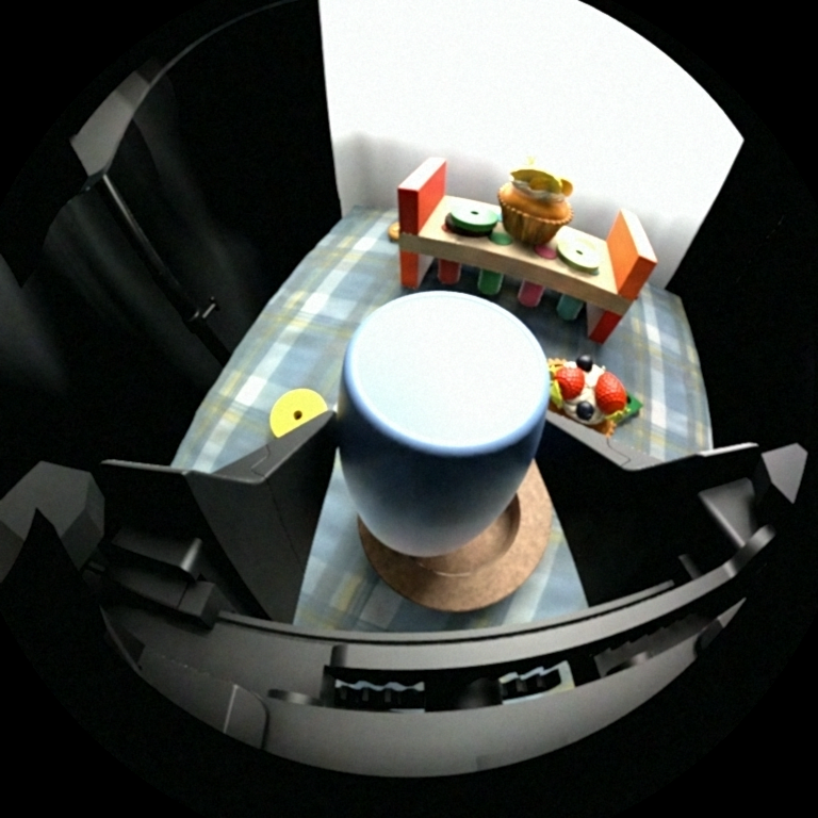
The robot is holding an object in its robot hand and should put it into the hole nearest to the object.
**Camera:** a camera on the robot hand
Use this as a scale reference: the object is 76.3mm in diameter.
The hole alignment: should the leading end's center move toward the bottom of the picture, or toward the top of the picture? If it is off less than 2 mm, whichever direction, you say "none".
Down
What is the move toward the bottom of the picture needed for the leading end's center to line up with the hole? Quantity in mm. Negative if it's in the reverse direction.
12.0
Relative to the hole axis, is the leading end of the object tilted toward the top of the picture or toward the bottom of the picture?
Down
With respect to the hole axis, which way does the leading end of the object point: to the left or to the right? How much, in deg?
Left, 1.2°
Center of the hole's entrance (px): (458, 511)
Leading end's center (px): (425, 485)
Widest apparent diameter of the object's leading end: 140 px
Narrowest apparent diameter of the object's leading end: 132 px
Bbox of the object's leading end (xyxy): [355, 423, 494, 556]
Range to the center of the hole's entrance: 18.9 cm
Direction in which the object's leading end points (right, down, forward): [-0.01, 0.51, 0.86]
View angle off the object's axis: 17.2°
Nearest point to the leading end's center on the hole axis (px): (463, 506)
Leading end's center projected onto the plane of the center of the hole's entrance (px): (424, 492)
